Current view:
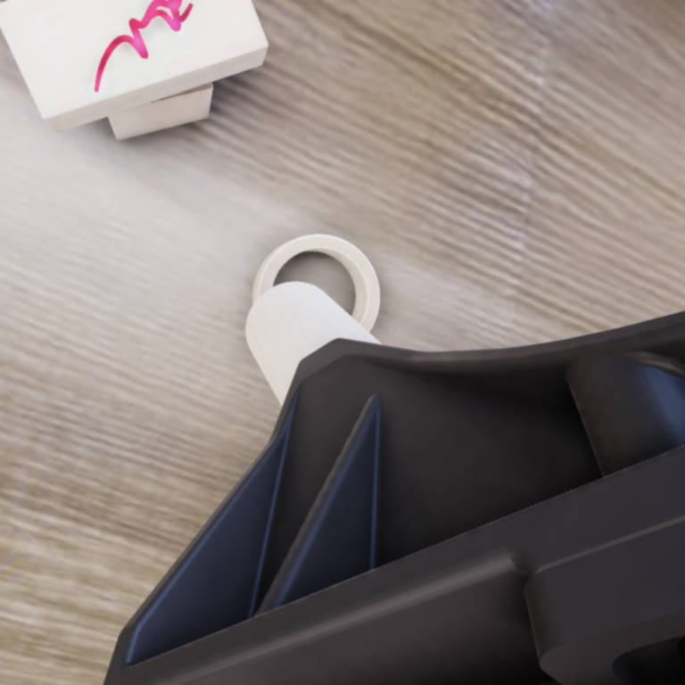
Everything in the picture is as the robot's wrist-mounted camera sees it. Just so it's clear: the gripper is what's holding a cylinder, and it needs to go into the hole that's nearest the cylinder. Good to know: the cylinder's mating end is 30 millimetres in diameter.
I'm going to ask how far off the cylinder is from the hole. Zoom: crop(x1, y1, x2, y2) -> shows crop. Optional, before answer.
crop(160, 160, 440, 440)
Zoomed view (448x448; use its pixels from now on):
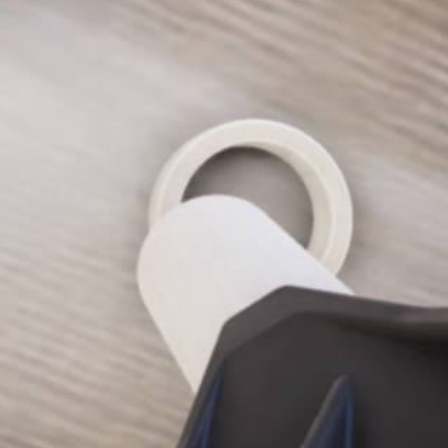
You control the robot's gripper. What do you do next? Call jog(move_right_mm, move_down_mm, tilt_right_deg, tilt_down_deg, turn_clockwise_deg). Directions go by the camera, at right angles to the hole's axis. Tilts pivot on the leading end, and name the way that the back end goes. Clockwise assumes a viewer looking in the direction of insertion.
jog(11.2, -9.3, -5, -15, 0)
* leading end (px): (212, 268)
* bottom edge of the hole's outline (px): (257, 300)
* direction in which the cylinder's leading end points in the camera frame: [-0.33, -0.35, 0.88]
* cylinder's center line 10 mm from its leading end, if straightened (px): (221, 271)
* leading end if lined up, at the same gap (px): (267, 221)
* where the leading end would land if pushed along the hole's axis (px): (205, 265)
